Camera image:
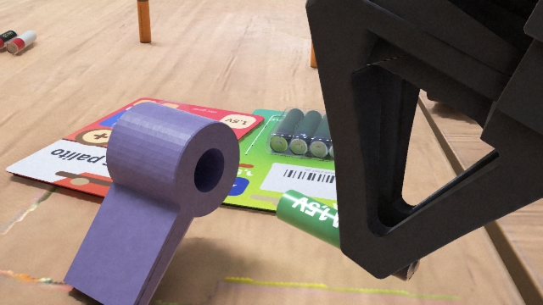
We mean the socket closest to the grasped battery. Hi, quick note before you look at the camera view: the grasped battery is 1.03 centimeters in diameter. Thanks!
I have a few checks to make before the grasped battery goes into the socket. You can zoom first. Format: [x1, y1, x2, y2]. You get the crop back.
[100, 55, 350, 305]
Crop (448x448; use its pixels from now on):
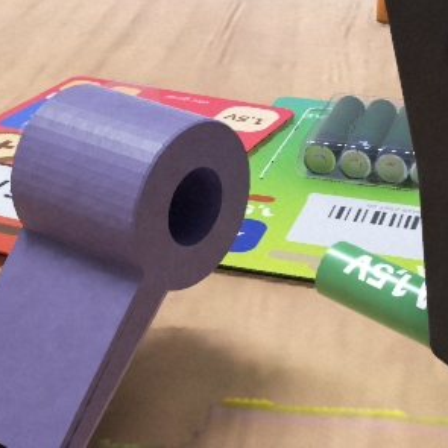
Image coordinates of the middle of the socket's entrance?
(196, 206)
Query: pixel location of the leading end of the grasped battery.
(330, 266)
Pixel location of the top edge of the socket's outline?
(210, 167)
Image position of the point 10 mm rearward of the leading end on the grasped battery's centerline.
(379, 290)
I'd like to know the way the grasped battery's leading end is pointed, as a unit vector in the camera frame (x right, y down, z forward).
[-0.81, -0.35, 0.47]
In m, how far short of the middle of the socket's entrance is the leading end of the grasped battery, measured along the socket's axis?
0.035 m
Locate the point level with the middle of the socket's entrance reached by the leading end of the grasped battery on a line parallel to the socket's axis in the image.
(179, 213)
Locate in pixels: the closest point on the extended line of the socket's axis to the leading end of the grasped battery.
(345, 258)
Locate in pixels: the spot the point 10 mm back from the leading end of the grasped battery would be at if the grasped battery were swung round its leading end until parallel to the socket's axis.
(379, 284)
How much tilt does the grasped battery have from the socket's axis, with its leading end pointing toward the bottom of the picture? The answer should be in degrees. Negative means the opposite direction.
-5
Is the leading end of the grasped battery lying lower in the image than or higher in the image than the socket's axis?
lower
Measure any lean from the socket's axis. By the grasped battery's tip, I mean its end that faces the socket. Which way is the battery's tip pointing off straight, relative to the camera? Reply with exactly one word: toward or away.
toward
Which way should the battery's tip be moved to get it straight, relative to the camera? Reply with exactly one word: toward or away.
away
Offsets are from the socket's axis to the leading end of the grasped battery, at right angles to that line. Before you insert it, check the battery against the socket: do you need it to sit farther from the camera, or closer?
Farther
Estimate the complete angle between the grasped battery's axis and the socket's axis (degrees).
6 degrees
